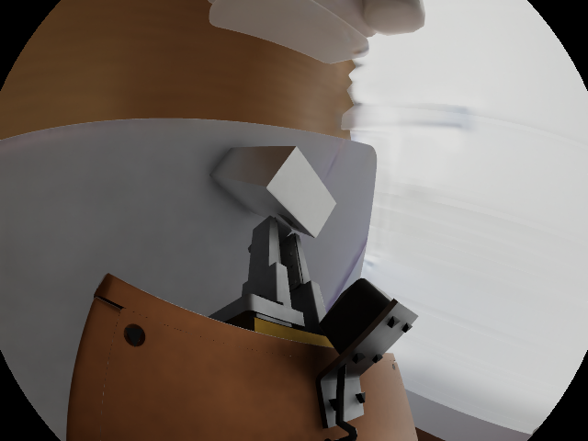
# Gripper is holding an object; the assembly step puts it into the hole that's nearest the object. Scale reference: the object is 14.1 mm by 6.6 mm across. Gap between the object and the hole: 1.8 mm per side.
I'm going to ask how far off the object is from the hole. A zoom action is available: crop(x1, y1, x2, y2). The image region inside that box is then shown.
crop(240, 170, 340, 270)
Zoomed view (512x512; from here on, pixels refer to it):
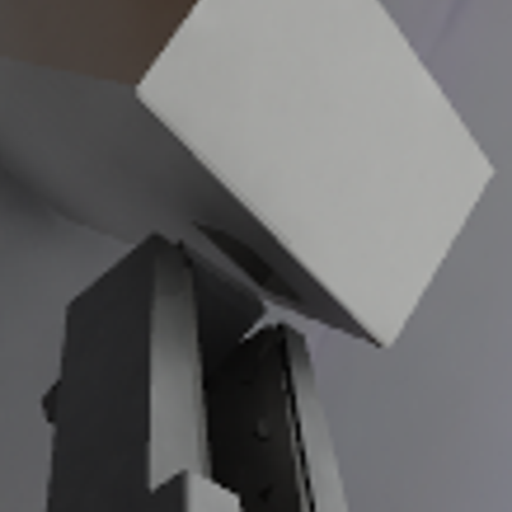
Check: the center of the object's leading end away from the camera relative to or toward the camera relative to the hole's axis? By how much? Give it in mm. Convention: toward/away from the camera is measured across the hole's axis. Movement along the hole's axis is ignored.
Can't tell exactly from this view: somewhere between 7 mm toward and 6 mm away. I'd look again from closer, or from another side.
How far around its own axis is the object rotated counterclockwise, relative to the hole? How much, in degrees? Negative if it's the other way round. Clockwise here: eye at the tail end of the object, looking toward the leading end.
+9
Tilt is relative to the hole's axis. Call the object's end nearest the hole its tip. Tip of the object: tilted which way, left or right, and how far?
9° to the right
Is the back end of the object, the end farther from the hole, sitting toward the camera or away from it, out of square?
Away from it
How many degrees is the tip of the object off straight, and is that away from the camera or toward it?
21°, toward the camera
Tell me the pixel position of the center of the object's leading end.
[226, 279]
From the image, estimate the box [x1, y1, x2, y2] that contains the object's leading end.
[181, 241, 266, 311]
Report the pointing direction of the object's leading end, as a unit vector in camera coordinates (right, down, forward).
[0.66, -0.74, -0.14]
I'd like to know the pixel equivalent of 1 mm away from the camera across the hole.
1.6
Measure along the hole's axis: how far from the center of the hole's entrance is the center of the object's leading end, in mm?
4 mm
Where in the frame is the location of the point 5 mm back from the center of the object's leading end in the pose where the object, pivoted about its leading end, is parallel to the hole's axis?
[205, 312]
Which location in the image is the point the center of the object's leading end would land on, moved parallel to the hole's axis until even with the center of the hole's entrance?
[242, 255]
